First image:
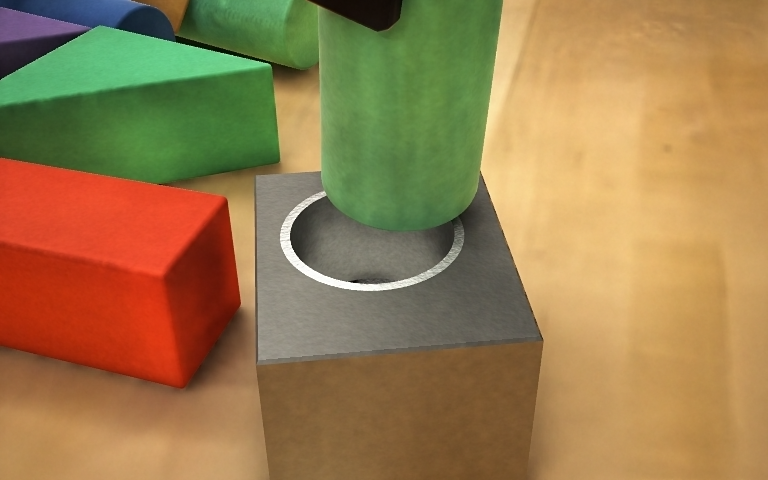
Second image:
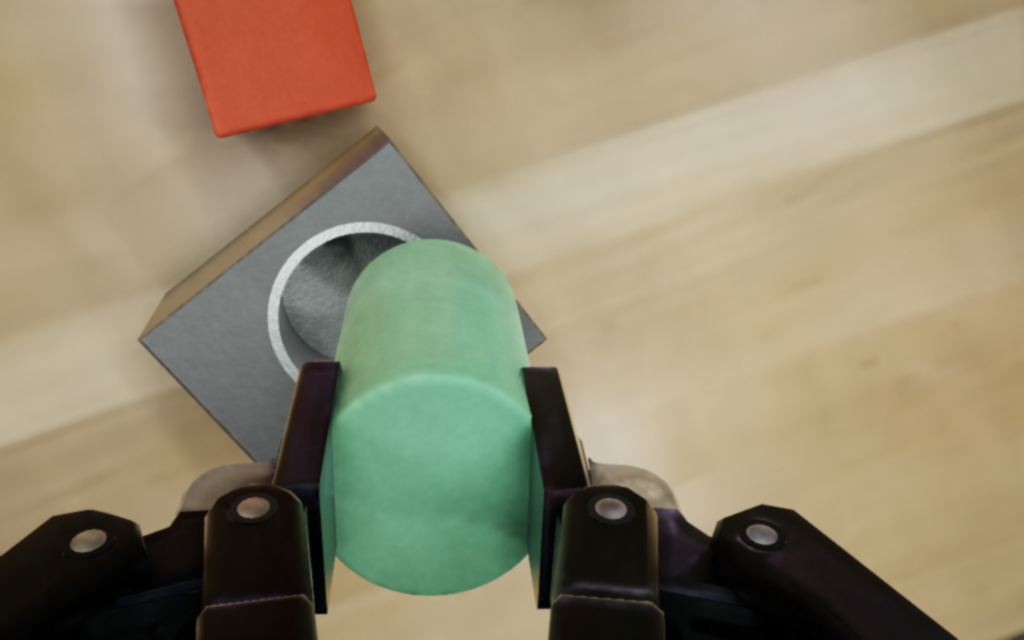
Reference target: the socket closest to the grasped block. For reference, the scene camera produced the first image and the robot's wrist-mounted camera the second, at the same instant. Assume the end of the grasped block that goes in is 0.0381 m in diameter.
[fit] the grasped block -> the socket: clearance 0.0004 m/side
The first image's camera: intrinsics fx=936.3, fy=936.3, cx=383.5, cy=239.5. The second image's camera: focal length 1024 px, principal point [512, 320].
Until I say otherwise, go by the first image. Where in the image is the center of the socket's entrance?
[372, 232]
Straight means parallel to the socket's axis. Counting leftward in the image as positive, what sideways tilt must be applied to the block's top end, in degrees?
2°
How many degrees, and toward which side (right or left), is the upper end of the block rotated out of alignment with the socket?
2° to the right
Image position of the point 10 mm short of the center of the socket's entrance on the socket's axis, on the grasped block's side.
[371, 197]
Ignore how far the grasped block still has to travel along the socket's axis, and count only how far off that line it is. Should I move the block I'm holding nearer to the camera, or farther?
I should move it nearer.
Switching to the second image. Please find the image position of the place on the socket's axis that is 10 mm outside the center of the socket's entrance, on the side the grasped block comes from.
[369, 329]
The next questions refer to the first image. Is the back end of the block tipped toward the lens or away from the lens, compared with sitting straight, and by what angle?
Toward the lens, 9°
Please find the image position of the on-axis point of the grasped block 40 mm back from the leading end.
[407, 38]
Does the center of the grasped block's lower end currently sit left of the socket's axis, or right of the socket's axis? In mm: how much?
Right, 6.7 mm
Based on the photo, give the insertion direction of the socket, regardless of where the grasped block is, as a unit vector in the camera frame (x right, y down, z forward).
[0.01, 0.80, 0.60]
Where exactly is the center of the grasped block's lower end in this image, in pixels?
[399, 178]
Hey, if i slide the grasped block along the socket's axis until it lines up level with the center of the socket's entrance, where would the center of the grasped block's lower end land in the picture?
[399, 202]
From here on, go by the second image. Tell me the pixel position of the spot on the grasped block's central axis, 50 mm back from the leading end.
[432, 421]
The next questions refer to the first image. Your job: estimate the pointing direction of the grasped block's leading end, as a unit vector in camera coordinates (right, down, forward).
[-0.03, 0.70, 0.71]
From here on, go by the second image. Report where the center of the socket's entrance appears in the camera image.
[366, 317]
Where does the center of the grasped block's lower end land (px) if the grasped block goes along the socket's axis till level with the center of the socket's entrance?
[429, 312]
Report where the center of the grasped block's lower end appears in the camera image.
[432, 320]
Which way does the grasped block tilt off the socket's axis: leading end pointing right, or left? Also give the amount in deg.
Right, 7°
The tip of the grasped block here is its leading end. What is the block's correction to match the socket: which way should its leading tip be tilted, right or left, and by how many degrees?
Left, 7 degrees
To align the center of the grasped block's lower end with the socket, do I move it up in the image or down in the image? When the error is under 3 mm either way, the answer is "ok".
ok
